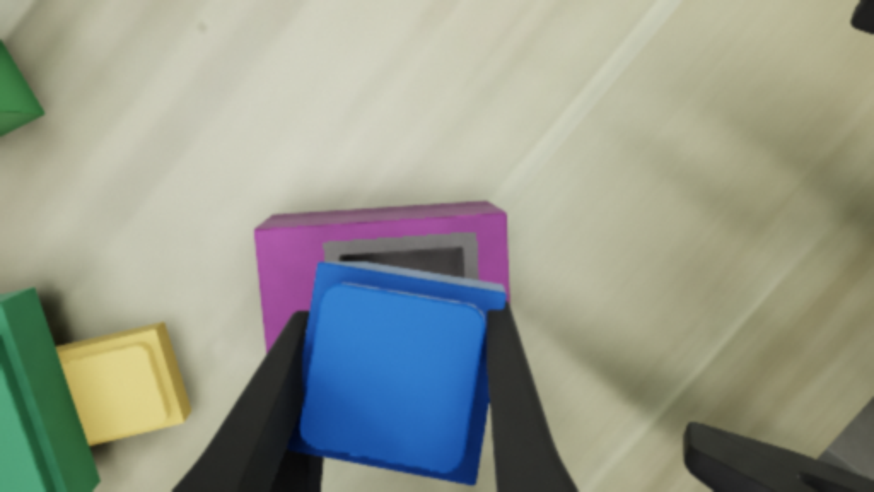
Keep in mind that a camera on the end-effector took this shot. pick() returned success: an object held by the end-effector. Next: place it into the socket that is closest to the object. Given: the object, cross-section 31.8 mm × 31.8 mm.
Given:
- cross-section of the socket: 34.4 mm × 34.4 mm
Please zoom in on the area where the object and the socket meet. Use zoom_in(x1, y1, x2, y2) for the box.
zoom_in(170, 82, 580, 492)
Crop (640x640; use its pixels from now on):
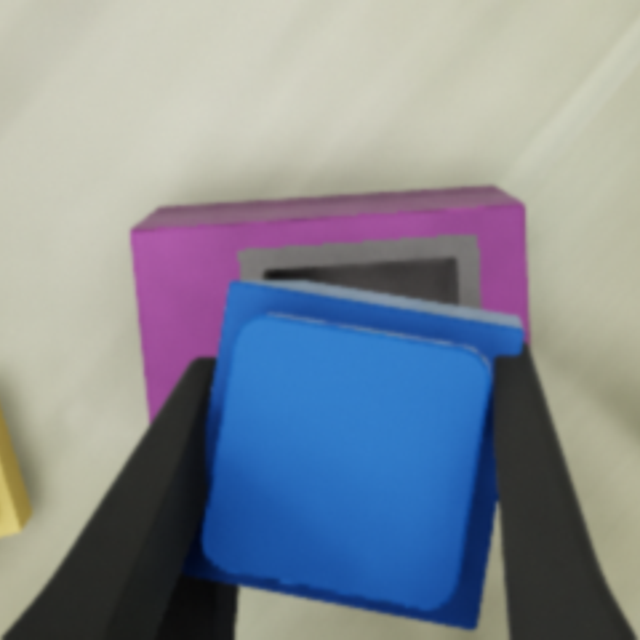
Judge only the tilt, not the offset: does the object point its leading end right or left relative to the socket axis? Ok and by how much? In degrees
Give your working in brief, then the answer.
Leading end at (391, 409)
30 mm back along its center line: (361, 441)
If it were straight, that would be at (409, 490)
The difference has a component of 46.4 px left
At about 8.84 px/mm, that's 46.4 / 8.84 = 5.2 mm
Its rear end leans asin(5.2 / 30) = 10° that way, so its leading end points right
Answer: 10° right
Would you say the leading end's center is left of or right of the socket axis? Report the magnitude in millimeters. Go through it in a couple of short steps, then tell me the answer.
Leading end at (391, 409), socket at (366, 357)
Gap along the axis ≈ 40.2 mm
Pushed straight in, it lands at (376, 340)
Its miss has a component of 9.8 px right
Scale that way ≈ 5.59 px/mm
Offset = 9.8 / 5.59 = 1.8 mm
Answer: 1.8 mm right
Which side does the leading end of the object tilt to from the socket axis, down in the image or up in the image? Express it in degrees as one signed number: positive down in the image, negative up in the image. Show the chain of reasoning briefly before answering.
Leading end at (391, 409)
30 mm back along its center line: (361, 441)
If it were straight, that would be at (409, 490)
The difference has a component of 47.0 px up in the image
At about 8.45 px/mm, that's 47.0 / 8.45 = 5.6 mm
Its rear end leans asin(5.6 / 30) = 11° that way, so its leading end points down in the image
Answer: 11
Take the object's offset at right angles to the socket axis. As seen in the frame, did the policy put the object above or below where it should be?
Above
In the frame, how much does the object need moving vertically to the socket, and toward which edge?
3.2 mm, toward the bottom edge
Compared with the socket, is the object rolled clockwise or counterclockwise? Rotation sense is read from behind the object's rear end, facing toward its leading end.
Clockwise
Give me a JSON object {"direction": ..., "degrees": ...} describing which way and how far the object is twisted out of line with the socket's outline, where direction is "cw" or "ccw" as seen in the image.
{"direction": "cw", "degrees": 12}
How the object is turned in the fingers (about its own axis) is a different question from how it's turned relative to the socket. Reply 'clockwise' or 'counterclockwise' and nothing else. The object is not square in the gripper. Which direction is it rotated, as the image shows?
clockwise
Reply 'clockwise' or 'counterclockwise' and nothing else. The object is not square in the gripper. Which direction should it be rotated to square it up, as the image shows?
counterclockwise
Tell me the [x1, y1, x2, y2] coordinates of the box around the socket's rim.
[262, 256, 466, 457]
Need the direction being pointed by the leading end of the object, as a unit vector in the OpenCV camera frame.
[0.09, 0.02, 1.00]
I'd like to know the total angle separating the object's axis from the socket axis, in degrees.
15
